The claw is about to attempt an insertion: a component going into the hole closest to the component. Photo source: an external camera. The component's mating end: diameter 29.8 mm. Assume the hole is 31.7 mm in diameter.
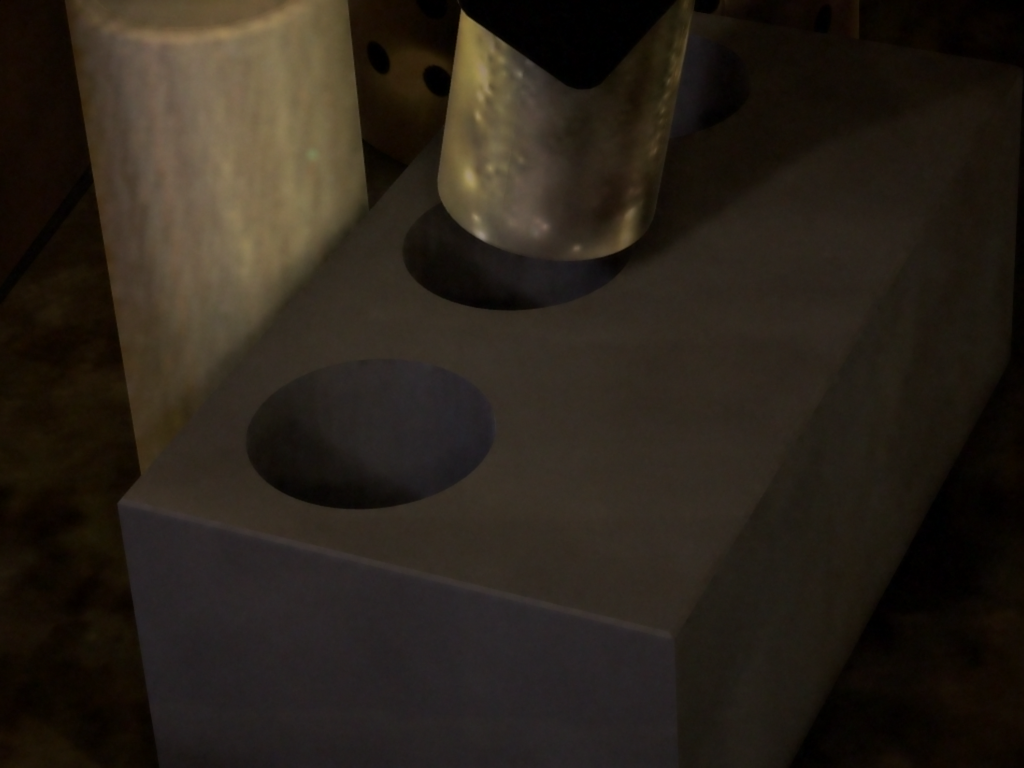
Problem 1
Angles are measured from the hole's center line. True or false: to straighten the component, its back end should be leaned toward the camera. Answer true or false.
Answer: false
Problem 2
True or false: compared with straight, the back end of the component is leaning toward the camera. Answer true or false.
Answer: true
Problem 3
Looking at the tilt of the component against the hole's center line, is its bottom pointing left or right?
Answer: Left
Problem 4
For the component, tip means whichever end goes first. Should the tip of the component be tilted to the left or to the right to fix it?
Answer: The tip should be tilted to the right.
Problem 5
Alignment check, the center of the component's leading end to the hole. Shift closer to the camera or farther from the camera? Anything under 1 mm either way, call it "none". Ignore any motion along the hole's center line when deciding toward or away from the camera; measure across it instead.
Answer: none
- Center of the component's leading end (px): (545, 198)
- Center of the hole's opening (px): (517, 244)
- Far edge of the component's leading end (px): (542, 136)
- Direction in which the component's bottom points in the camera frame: [-0.13, 0.78, 0.61]
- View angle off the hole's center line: 57 degrees
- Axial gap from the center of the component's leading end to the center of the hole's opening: 7.0 mm
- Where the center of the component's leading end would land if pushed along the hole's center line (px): (548, 241)
